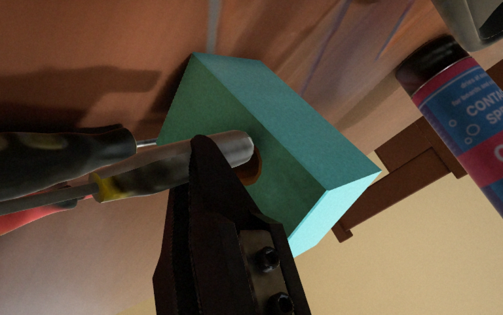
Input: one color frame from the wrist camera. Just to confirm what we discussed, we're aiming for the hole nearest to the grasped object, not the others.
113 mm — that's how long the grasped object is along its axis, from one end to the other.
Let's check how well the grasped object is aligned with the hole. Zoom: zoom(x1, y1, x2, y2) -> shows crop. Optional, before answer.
zoom(130, 10, 330, 210)
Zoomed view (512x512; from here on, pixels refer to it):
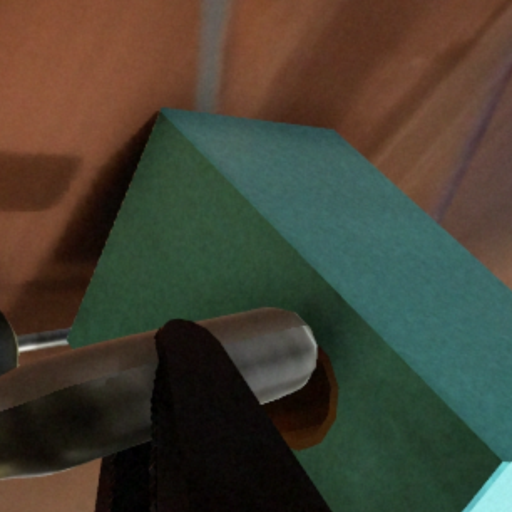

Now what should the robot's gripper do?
Tilt the grasped object's rear end 4.4° toward the top of the picture, pivoting on its leading end. Shift the grasped object 6.1 mm toward the bottom of the picture and 6.1 mm to the far side. Then slide it straight in.
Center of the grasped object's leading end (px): (292, 347)
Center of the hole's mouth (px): (291, 390)
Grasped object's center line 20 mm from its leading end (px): (189, 374)
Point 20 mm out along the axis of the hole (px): (190, 410)
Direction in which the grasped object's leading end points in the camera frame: [0.62, -0.19, 0.76]
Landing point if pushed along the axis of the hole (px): (315, 344)
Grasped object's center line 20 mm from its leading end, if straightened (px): (184, 362)
